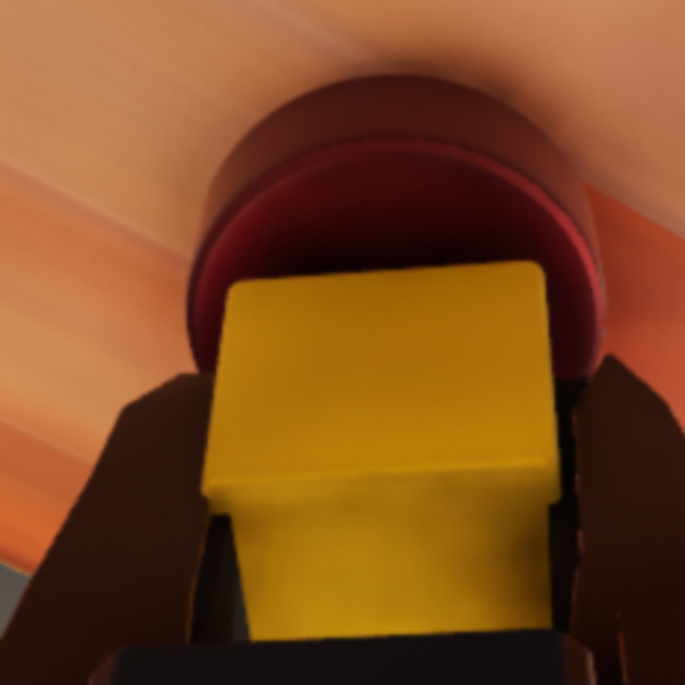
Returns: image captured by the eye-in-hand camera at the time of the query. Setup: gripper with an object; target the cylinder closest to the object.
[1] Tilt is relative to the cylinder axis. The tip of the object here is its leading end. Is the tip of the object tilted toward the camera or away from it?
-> toward
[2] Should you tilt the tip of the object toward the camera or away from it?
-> away
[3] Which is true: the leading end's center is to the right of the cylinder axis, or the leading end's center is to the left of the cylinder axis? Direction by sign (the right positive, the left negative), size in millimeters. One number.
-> 0
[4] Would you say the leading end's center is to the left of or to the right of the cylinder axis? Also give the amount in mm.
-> 0 mm
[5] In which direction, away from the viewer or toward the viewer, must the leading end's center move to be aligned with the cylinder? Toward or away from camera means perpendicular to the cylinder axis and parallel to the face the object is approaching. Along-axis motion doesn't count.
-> Toward
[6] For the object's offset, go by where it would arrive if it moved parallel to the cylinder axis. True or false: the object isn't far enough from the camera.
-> False
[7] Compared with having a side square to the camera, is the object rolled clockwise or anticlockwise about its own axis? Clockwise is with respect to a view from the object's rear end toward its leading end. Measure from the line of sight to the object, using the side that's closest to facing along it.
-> Anticlockwise
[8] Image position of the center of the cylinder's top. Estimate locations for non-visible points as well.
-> [395, 331]
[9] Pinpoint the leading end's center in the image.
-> [398, 383]
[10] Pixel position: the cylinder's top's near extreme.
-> [398, 144]
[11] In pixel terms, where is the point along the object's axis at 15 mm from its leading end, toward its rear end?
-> [396, 488]
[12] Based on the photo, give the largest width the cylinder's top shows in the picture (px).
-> 415
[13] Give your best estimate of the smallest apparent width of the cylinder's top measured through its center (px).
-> 349
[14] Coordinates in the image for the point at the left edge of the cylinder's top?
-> [185, 328]
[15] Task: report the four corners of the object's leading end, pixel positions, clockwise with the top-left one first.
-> [226, 276], [542, 254], [556, 482], [268, 501]
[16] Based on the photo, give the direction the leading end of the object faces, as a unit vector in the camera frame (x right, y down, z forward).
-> [-0.01, -0.61, 0.79]
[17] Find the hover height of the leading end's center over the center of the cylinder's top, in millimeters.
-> 5
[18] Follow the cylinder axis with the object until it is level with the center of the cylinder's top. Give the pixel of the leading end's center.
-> [399, 357]
